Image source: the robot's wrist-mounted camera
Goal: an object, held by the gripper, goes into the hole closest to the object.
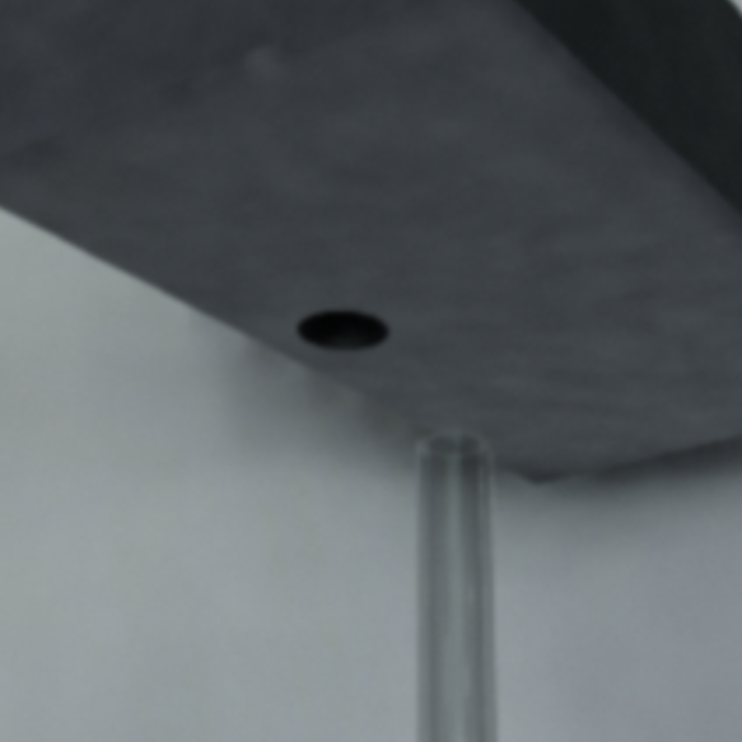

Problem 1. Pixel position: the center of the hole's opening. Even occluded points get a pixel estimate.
[343, 331]
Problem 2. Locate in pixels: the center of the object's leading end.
[453, 444]
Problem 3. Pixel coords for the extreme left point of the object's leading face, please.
[416, 444]
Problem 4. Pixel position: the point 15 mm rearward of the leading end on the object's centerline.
[455, 608]
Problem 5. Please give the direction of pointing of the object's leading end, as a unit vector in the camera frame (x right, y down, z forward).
[-0.06, -0.90, 0.43]
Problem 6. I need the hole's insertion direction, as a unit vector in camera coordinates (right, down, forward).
[-0.05, -0.90, 0.43]
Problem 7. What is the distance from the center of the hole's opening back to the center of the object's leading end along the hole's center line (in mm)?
10.7
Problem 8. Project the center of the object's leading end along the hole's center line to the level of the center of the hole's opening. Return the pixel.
[453, 336]
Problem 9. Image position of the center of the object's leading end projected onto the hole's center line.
[339, 440]
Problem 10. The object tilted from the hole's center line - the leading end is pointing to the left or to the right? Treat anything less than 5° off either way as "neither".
neither
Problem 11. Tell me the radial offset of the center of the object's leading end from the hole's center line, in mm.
10.0
